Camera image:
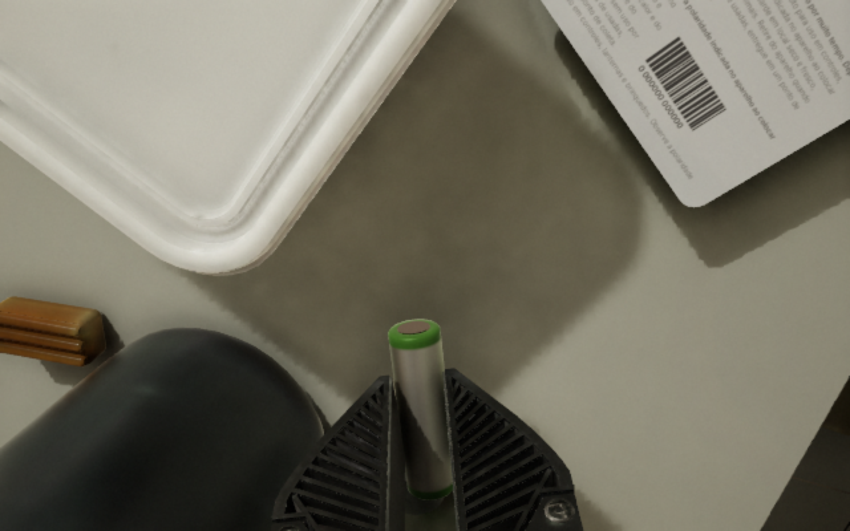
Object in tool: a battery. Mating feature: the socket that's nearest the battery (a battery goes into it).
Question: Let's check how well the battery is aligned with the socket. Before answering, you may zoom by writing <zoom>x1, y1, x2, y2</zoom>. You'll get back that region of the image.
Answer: <zoom>270, 281, 520, 531</zoom>
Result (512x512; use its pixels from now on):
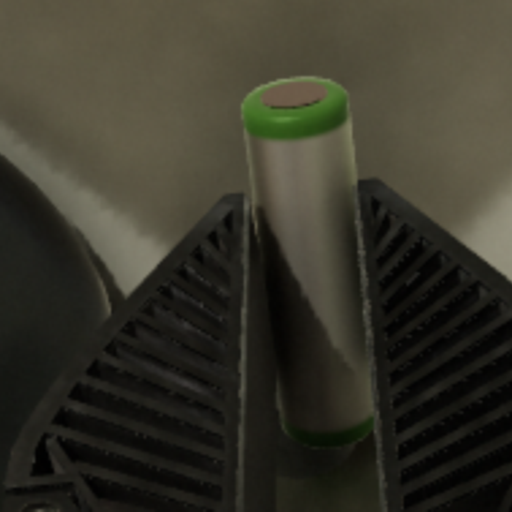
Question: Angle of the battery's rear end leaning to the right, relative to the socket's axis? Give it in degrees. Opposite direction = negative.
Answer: -1
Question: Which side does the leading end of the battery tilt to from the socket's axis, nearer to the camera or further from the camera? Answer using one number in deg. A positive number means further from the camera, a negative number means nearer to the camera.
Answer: -7
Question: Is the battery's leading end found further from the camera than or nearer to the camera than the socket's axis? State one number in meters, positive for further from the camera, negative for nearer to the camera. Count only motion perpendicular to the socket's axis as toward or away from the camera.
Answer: 0.0008
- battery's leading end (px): [332, 427]
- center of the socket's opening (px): [303, 439]
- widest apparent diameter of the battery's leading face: 95 px
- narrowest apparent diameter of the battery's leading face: 57 px
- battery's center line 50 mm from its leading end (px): [293, 95]
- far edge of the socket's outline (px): [300, 402]
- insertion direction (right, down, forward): [0.08, 0.91, 0.40]
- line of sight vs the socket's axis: 48°
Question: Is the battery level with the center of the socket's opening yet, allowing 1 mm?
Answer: yes
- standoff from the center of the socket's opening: 0.0008 m
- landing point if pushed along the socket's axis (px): [332, 431]
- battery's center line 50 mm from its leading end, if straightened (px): [302, 115]
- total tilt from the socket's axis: 7°
